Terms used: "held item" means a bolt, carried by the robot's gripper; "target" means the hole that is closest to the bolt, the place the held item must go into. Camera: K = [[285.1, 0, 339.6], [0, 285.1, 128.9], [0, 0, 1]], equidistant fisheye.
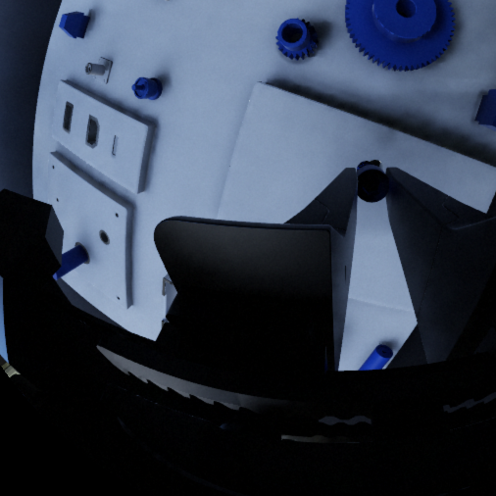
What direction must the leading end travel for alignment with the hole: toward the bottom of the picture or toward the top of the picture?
Down
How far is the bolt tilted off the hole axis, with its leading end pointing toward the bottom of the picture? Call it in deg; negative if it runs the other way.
-0.1
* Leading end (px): [365, 169]
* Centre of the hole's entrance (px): [375, 168]
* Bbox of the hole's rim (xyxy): [366, 160, 383, 176]
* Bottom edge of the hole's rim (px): [374, 176]
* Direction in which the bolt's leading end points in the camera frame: [0.00, -0.08, 1.00]
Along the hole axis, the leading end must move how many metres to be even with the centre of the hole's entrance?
Unclear from nearly end-on: roughly 0.0130 to 0.0290 m. A side view would settle it.
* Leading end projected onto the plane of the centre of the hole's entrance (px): [363, 162]
